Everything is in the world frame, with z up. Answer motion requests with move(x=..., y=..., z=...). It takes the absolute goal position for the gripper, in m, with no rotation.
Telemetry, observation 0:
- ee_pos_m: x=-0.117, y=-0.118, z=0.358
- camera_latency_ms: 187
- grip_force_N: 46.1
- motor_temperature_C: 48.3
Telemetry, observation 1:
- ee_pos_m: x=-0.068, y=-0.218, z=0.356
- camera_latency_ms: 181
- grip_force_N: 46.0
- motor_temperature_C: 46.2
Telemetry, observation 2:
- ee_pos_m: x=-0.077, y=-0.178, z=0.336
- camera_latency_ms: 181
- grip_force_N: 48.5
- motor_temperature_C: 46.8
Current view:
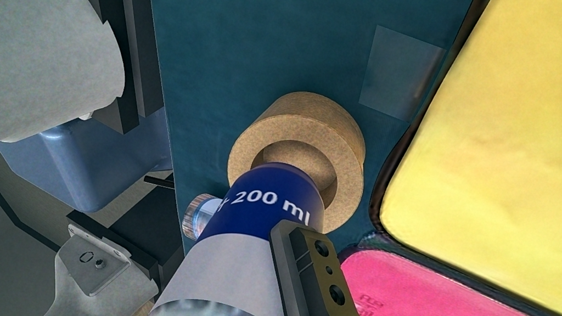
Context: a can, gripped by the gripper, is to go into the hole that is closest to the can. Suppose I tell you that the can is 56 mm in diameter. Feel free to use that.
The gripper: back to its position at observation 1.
move(x=-0.068, y=-0.218, z=0.356)

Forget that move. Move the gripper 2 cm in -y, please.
move(x=-0.077, y=-0.198, z=0.336)
